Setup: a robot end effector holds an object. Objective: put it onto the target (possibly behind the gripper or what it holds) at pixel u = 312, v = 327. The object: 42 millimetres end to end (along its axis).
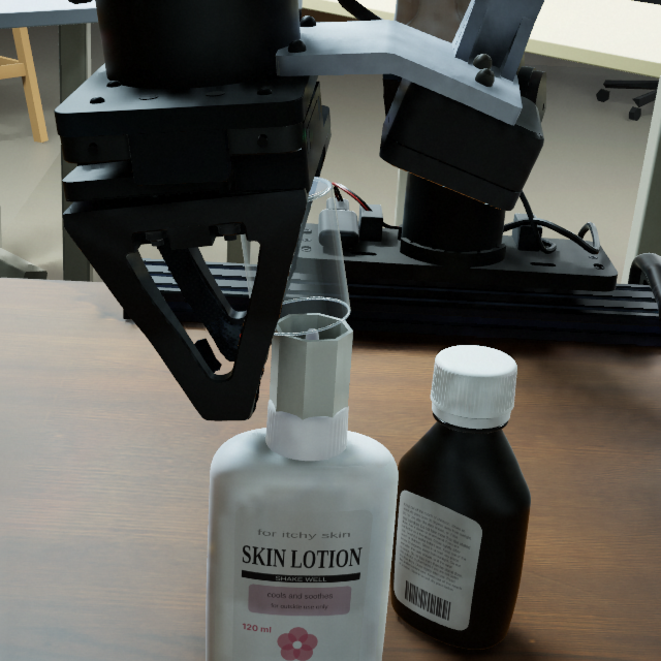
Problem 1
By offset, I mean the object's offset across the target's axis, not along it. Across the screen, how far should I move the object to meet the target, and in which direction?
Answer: 3.7 mm to the right
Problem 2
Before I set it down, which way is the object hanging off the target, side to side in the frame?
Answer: Left
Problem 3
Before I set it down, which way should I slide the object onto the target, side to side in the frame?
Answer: Right
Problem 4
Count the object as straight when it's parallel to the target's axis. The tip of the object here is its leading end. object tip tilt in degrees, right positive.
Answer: 10.4
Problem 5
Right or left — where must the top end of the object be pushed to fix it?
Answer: It must be pushed to the right.
